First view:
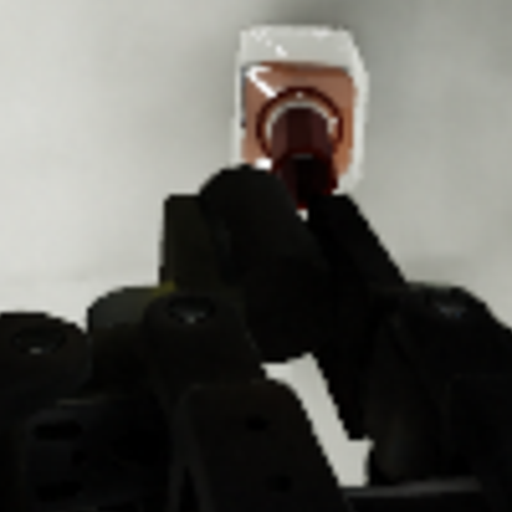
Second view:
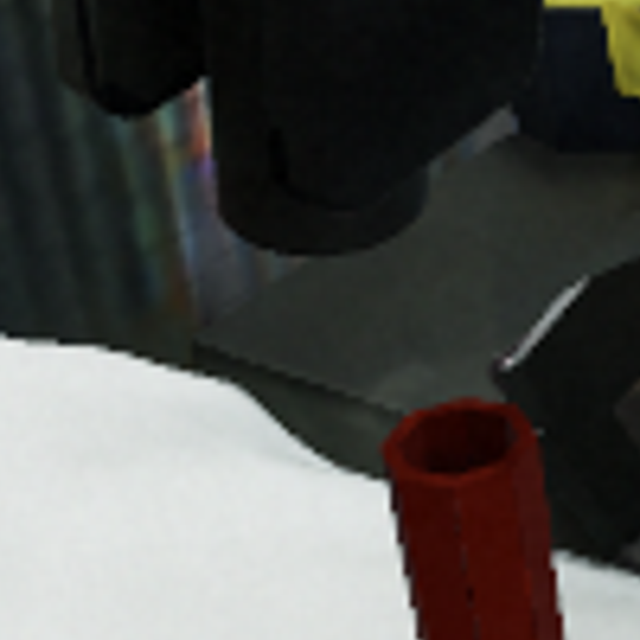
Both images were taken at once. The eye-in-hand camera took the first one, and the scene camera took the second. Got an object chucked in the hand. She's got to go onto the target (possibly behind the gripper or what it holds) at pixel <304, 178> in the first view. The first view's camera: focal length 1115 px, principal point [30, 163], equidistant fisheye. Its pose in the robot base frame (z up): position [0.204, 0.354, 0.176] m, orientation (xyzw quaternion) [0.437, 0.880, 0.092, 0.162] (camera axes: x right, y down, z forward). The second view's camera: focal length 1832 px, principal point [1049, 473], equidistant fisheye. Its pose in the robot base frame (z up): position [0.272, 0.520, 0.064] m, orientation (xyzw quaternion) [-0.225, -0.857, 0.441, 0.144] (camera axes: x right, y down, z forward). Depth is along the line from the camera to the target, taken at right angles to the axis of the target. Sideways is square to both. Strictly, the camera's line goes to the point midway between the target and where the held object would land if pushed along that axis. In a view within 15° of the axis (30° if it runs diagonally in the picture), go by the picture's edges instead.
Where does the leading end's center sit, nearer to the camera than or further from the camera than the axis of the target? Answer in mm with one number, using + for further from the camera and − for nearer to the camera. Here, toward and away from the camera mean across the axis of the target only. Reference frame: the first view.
-0.9
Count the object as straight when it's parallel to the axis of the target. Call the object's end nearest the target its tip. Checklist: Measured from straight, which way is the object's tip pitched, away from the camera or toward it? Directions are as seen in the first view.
The tip is pitched 4° toward the camera.
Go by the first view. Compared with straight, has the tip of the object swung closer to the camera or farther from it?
closer
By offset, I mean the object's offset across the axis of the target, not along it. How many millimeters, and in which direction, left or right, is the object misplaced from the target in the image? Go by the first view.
10.8 mm, left
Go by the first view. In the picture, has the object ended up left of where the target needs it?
Yes
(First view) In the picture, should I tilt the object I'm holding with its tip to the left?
No
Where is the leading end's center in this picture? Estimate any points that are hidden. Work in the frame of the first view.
[241, 211]
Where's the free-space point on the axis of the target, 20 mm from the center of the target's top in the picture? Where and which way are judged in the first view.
[307, 217]
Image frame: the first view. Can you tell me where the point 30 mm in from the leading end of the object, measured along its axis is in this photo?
[276, 297]
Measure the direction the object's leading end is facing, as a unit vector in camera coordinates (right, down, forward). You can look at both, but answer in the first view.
[0.01, -0.36, 0.93]
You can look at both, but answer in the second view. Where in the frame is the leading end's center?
[322, 193]
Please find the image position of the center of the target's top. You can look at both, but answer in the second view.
[458, 440]
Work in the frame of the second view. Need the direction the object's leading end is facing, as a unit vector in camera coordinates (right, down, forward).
[-0.20, 0.72, 0.66]
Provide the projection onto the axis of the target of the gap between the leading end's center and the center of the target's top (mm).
19.4 mm
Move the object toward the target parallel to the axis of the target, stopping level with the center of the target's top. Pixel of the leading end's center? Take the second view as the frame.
[358, 406]
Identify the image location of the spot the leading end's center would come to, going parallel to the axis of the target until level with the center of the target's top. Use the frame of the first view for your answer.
[244, 174]
